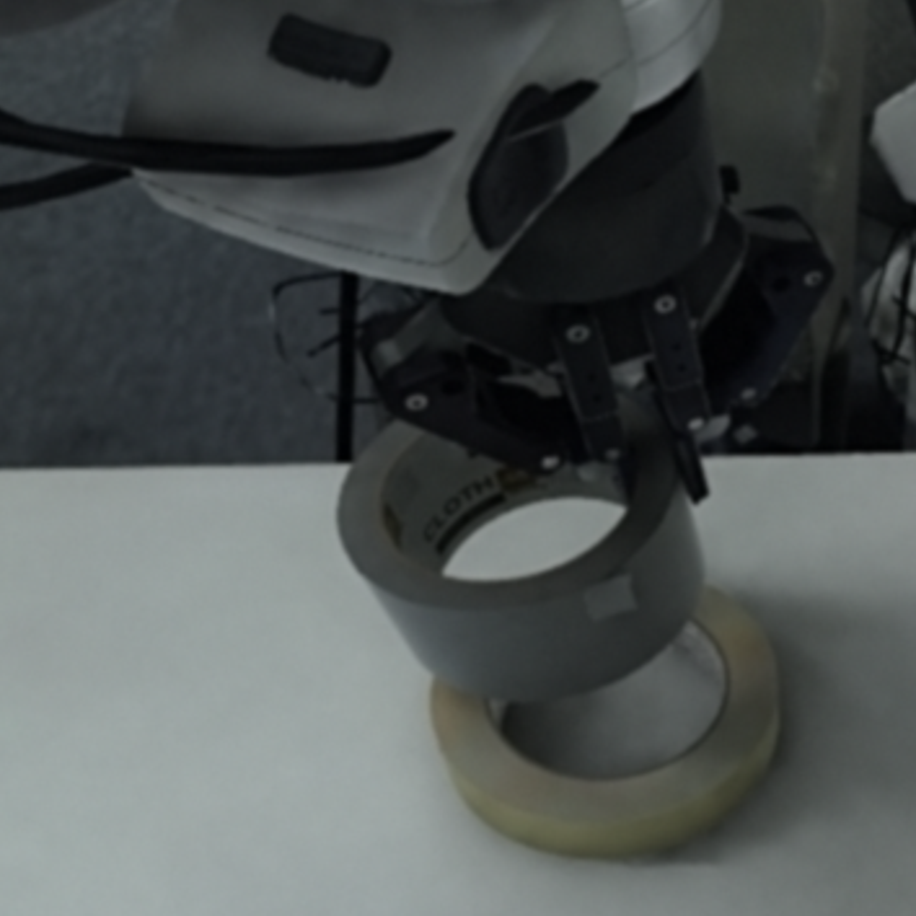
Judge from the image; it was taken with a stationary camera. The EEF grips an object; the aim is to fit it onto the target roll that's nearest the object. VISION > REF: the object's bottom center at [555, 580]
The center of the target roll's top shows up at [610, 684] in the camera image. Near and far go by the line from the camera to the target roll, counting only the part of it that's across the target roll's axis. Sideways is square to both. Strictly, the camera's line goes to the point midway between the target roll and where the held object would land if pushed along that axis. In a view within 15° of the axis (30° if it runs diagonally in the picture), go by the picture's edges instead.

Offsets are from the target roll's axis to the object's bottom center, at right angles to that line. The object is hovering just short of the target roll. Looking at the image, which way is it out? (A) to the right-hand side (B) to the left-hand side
B
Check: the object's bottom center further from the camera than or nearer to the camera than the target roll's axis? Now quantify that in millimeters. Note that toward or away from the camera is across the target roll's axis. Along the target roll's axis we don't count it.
further, 28.8 mm
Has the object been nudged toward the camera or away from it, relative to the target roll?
Away from it
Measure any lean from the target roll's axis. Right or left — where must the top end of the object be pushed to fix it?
It must be pushed to the right.
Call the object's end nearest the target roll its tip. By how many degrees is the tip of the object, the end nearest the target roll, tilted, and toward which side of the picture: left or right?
8.7° to the right
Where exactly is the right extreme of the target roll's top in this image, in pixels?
[775, 658]
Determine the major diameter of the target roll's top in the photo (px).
350 px
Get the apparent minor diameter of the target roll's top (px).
258 px
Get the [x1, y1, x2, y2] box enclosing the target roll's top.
[429, 562, 777, 824]
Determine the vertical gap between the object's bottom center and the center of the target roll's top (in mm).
26.2 mm
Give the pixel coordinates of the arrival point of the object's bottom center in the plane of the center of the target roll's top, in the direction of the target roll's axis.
[564, 627]
